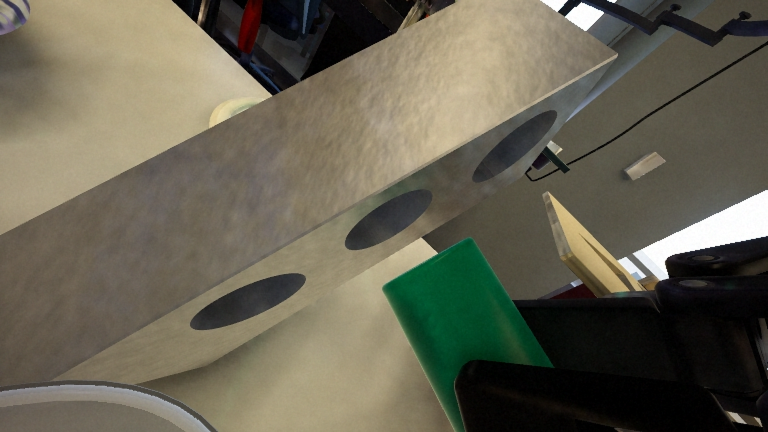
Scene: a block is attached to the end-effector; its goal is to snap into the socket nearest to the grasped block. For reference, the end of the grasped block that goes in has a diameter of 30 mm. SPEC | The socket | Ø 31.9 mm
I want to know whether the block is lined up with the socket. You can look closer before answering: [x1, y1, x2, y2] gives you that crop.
[270, 120, 560, 410]
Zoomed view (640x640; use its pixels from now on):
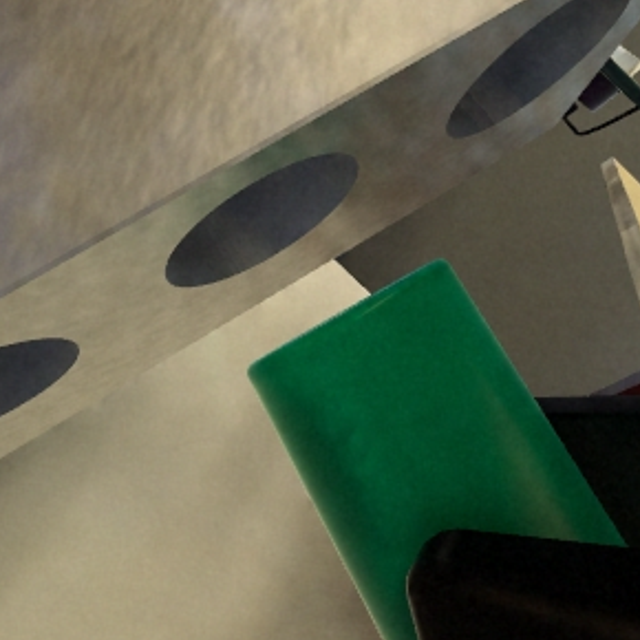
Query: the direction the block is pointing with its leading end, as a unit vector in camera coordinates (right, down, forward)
[-0.48, -0.85, 0.22]
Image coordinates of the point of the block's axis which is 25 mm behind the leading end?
[448, 493]
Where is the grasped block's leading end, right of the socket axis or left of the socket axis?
right
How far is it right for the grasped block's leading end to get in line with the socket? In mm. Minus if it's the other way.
-2.6
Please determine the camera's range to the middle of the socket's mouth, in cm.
8.1 cm
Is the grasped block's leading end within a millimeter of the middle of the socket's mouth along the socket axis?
no
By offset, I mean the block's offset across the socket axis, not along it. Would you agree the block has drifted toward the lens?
Yes
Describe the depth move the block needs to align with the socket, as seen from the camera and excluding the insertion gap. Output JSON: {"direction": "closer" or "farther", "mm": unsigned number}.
{"direction": "farther", "mm": 1.6}
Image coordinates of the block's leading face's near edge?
[344, 312]
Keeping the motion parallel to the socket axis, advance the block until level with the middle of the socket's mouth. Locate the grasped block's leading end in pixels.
[278, 213]
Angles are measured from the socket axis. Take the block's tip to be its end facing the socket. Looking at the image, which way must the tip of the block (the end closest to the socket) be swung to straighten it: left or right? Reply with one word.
left
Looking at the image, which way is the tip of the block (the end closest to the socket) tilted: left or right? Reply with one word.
right
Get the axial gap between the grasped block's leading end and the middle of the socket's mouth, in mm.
16.4 mm
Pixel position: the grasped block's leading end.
[342, 311]
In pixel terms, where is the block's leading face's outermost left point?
[244, 367]
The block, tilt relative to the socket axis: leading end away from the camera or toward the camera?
toward
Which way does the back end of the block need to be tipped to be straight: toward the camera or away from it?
The back end needs to be tipped toward the camera.
